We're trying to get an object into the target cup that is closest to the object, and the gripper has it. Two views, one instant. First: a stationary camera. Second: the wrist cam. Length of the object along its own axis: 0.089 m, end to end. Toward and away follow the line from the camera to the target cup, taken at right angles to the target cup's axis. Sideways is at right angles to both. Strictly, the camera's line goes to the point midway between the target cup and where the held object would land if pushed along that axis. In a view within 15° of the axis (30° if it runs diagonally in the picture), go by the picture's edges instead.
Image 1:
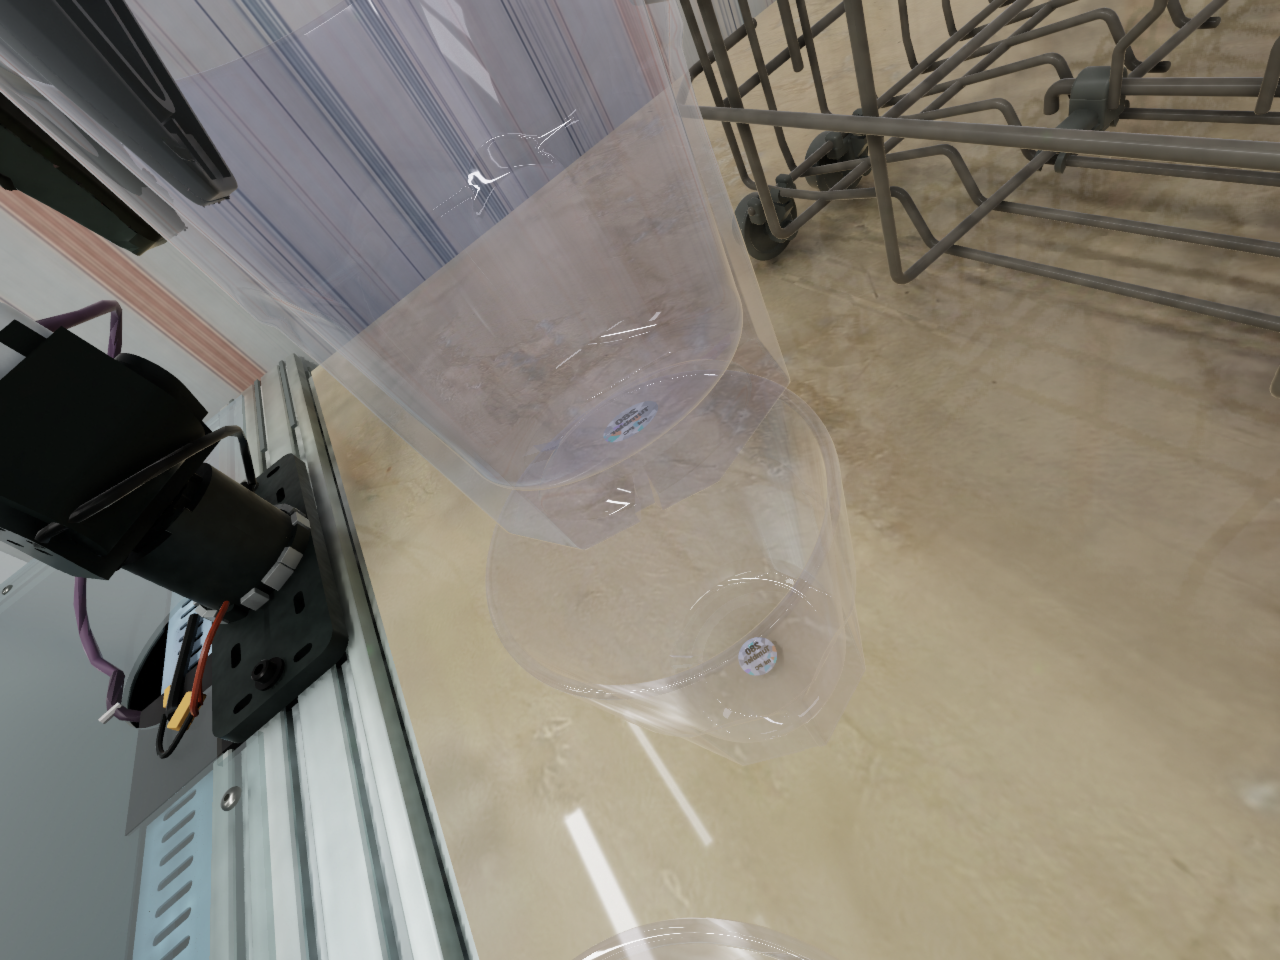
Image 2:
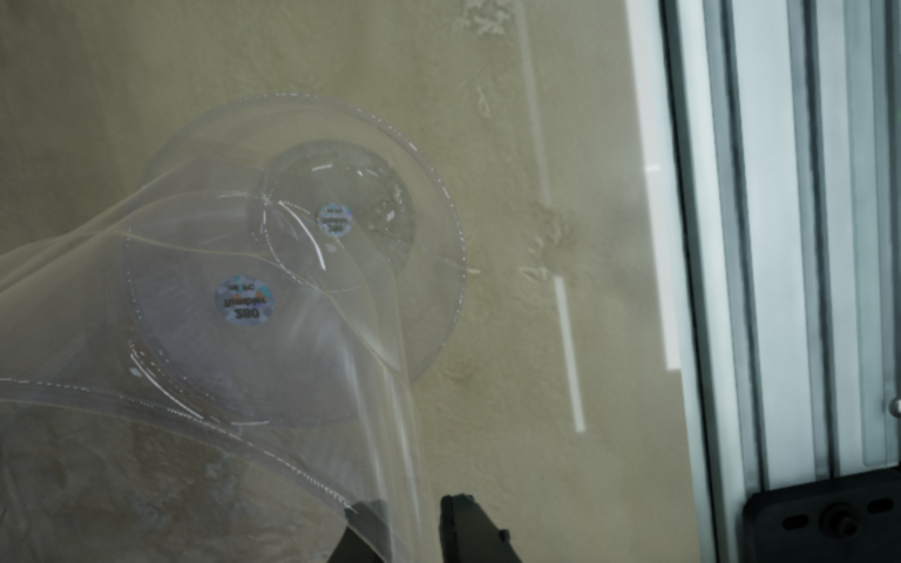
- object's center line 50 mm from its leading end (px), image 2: [178, 448]
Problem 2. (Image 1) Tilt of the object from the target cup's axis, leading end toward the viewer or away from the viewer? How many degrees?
toward, 15°
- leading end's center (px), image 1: [638, 433]
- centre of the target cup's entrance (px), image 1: [643, 505]
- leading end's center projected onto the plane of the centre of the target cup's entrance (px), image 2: [262, 278]
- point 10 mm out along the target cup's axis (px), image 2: [288, 278]
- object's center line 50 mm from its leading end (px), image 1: [481, 197]
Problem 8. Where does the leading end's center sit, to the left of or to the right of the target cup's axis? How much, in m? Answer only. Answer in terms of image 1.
right, 0.0079 m
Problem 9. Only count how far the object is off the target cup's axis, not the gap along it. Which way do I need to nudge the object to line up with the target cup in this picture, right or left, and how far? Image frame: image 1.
Left, 7.9 mm
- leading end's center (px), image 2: [247, 294]
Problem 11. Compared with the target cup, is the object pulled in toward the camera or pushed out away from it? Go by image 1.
Pushed out
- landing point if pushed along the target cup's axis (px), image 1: [669, 479]
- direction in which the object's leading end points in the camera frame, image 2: [-0.04, -0.46, 0.89]
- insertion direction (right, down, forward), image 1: [0.43, 0.59, 0.69]
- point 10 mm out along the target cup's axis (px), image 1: [622, 478]
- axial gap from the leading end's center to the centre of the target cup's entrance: 0.0160 m
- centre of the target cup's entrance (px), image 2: [295, 269]
